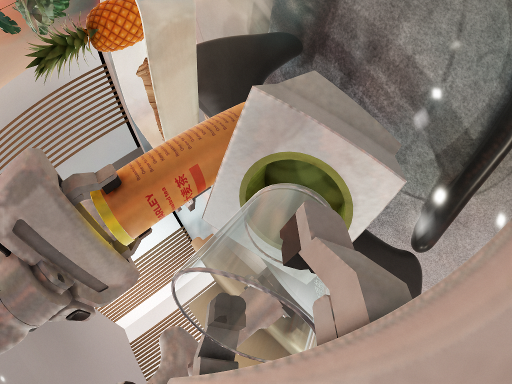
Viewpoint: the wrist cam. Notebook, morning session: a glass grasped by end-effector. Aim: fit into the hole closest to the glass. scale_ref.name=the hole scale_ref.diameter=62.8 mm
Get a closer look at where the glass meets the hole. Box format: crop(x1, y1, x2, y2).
crop(150, 114, 420, 384)
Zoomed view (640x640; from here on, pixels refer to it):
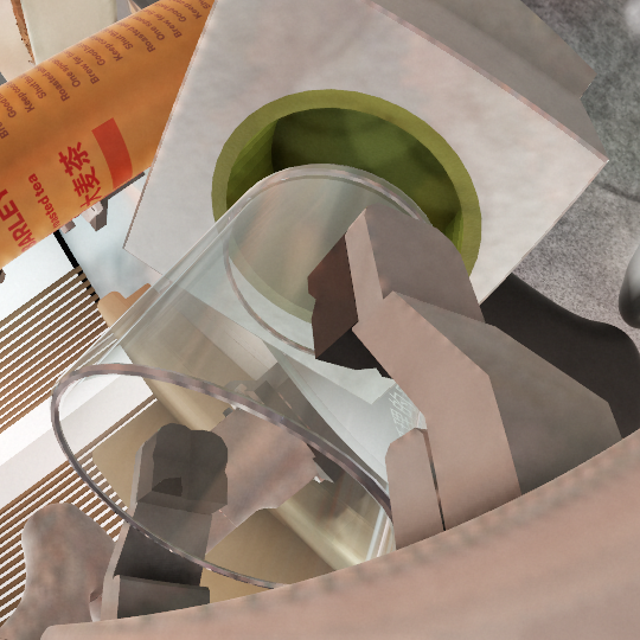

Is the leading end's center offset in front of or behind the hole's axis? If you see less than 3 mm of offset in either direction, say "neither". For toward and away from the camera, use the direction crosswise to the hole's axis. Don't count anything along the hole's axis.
behind

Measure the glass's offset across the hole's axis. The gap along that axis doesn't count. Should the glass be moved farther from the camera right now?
No

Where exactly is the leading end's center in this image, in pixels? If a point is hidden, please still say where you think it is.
[334, 264]

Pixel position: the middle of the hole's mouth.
[339, 225]

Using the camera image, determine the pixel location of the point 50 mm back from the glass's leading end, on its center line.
[259, 416]

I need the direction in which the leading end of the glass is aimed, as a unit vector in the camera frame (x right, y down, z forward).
[0.38, -0.44, 0.82]

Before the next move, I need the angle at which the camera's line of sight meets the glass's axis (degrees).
38 deg

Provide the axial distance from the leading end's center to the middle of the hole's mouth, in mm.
9.0 mm

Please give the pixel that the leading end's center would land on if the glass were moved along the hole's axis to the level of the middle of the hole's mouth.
[343, 244]

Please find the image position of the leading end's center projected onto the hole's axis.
[330, 244]
